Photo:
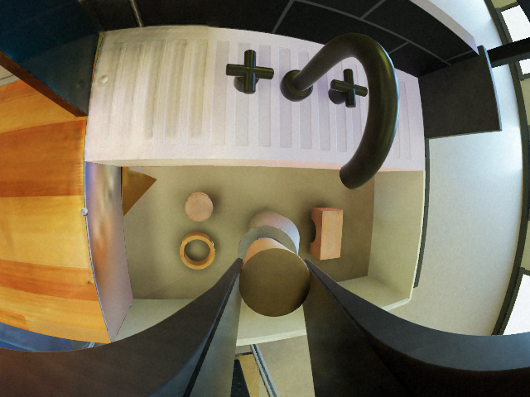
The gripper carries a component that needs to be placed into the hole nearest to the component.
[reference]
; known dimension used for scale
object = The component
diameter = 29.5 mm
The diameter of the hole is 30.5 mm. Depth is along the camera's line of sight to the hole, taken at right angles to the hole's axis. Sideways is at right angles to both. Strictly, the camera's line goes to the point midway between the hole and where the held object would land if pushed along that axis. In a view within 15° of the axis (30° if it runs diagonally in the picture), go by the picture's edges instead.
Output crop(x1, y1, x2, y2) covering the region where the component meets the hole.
crop(150, 200, 320, 370)
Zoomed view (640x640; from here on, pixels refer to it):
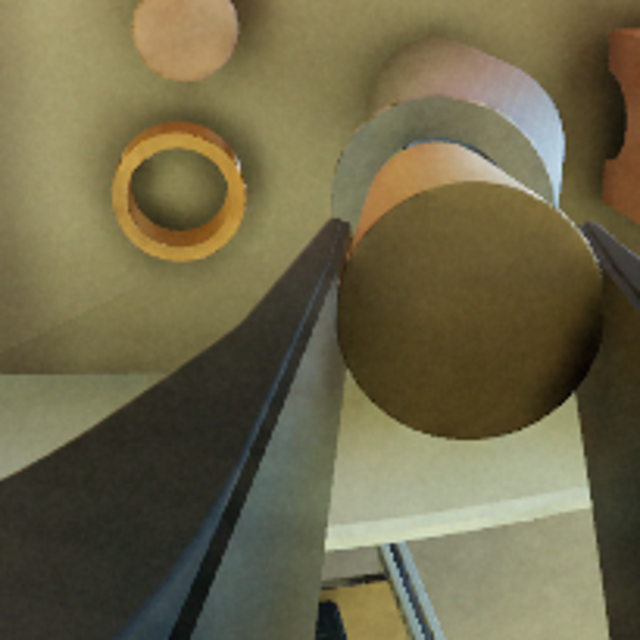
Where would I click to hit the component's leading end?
(436, 213)
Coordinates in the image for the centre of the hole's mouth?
(441, 207)
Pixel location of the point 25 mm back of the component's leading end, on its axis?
(442, 230)
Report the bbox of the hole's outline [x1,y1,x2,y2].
[370, 138, 513, 274]
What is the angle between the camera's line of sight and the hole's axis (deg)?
20
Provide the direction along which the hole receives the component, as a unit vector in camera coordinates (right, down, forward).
[0.16, -0.07, 0.98]
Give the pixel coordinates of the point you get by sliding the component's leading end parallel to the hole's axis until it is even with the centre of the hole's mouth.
(440, 207)
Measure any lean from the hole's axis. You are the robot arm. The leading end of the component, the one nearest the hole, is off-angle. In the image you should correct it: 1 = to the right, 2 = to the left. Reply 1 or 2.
1
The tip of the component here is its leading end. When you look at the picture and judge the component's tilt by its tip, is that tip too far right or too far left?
The tip is too far left.
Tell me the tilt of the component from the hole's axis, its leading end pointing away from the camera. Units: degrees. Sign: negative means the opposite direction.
15
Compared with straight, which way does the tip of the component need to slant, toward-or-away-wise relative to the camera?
Toward the camera
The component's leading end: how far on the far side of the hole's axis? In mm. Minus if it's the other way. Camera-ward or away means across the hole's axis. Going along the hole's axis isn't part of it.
0.0
